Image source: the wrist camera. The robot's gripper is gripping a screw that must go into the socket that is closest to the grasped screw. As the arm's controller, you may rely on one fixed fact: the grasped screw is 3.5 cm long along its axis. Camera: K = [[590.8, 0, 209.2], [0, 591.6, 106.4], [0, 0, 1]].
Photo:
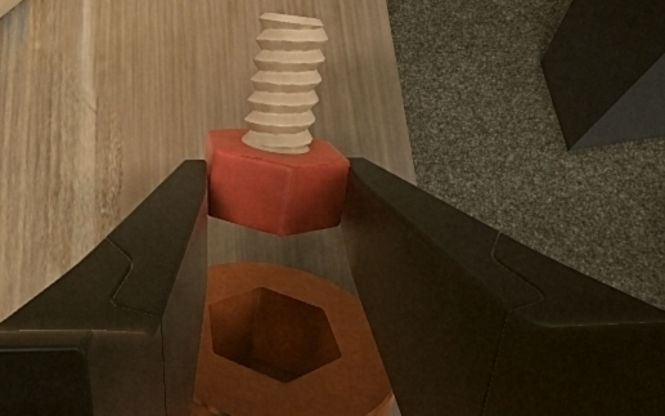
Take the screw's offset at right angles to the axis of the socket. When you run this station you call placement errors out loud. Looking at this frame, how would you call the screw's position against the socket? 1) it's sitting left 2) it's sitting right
1
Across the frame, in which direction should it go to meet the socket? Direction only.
right
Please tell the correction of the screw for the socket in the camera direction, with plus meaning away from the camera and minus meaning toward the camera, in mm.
+16 mm
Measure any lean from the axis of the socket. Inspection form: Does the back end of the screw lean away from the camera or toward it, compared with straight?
The back end leans 6° away from the camera.
